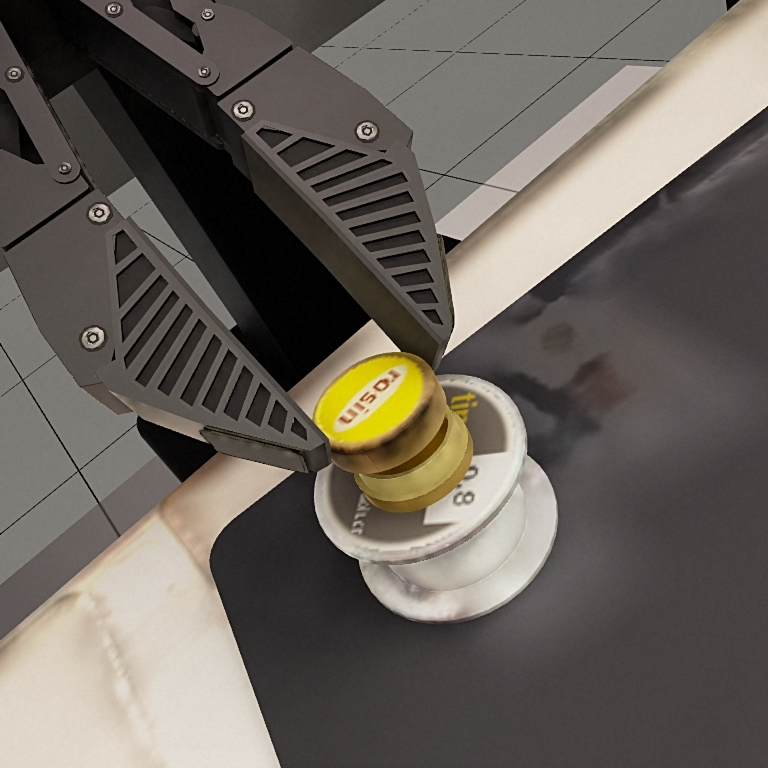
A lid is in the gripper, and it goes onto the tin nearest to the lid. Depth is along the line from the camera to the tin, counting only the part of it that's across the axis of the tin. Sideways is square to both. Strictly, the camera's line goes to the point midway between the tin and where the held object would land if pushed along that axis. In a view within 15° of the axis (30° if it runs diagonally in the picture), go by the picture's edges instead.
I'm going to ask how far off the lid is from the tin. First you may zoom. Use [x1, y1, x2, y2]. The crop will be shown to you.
[310, 340, 510, 540]
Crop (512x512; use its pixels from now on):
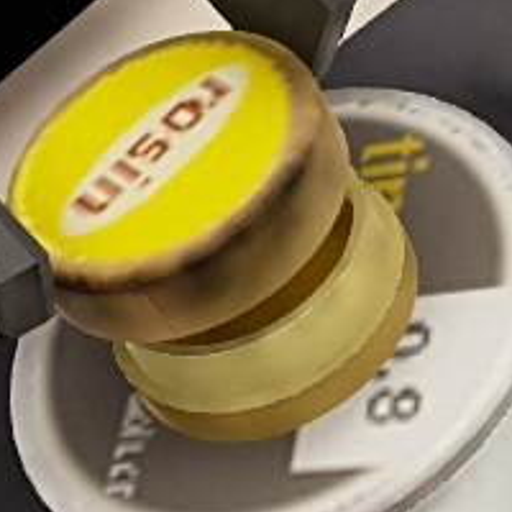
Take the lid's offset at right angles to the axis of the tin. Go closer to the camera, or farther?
Farther.
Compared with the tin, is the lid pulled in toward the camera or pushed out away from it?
Pulled in
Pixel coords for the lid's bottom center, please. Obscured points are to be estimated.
[191, 206]
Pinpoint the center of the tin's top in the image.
[229, 240]
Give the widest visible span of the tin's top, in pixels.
289
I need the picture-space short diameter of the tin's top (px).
195
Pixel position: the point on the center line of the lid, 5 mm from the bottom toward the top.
[168, 169]
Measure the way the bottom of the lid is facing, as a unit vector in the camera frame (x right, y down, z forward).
[0.40, 0.67, 0.62]
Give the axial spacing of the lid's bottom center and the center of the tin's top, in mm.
8.7
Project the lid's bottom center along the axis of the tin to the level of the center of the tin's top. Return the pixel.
[227, 268]
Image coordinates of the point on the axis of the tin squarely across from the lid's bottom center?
[193, 178]
